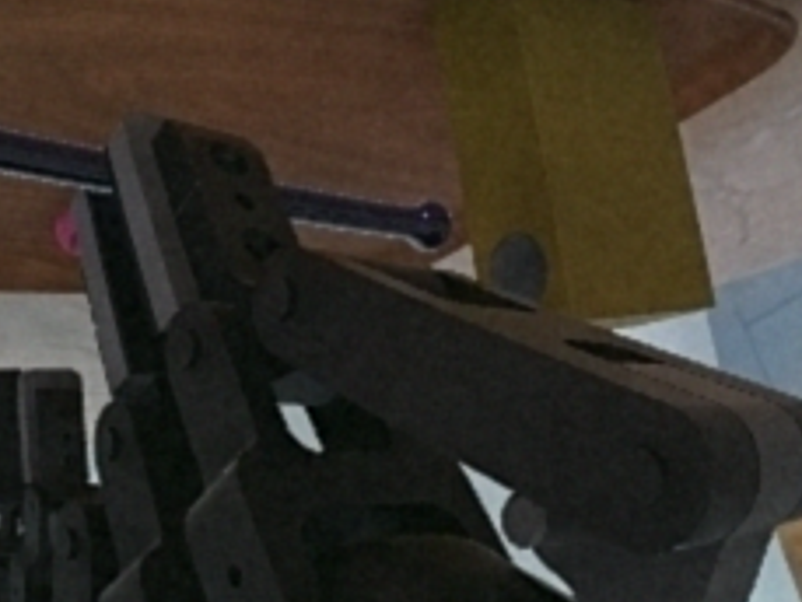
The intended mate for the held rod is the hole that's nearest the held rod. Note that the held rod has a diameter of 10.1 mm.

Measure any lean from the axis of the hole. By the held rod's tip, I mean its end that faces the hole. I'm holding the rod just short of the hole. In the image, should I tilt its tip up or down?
Up
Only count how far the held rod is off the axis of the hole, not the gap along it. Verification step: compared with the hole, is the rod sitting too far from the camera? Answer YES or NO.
YES
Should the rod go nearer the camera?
Yes
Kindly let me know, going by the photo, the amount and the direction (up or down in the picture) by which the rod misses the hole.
Up, 9 mm
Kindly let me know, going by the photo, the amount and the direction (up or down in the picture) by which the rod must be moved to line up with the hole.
Down, 9 mm
